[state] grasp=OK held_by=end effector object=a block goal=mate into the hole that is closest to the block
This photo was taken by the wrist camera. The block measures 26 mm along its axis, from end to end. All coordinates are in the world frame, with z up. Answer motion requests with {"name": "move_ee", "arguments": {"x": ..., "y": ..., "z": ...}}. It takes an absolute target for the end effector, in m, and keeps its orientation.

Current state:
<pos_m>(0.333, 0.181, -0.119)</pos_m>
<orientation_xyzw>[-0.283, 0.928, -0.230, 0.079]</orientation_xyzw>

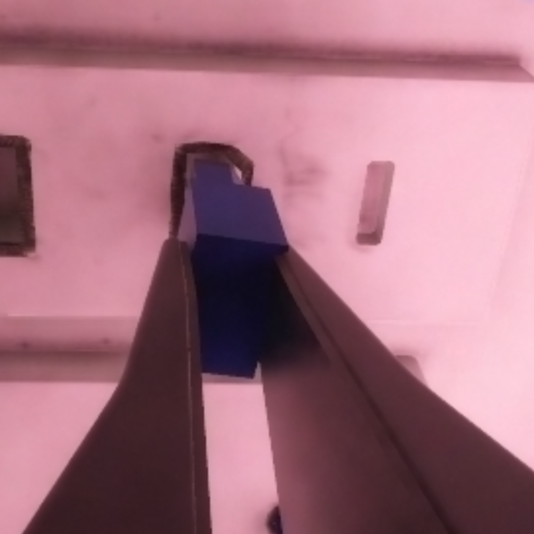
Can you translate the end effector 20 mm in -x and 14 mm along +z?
{"name": "move_ee", "arguments": {"x": 0.313, "y": 0.181, "z": -0.105}}

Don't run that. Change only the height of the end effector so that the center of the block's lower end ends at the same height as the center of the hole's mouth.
{"name": "move_ee", "arguments": {"x": 0.333, "y": 0.181, "z": -0.128}}
